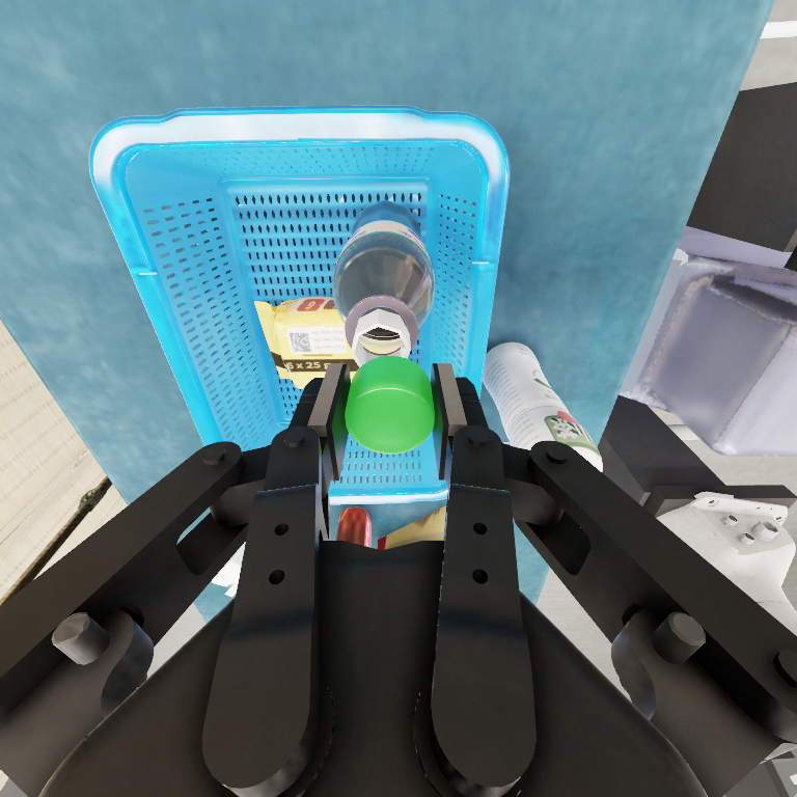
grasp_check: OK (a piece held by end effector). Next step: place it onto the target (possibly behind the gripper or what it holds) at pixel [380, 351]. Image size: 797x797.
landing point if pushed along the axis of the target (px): (391, 363)

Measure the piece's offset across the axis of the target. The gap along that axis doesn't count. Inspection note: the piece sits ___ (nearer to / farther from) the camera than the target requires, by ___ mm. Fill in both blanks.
Farther from, 5 mm
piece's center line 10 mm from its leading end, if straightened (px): (390, 407)

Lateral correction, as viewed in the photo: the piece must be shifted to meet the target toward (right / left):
Left
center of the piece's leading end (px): (391, 391)
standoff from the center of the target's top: 22 mm
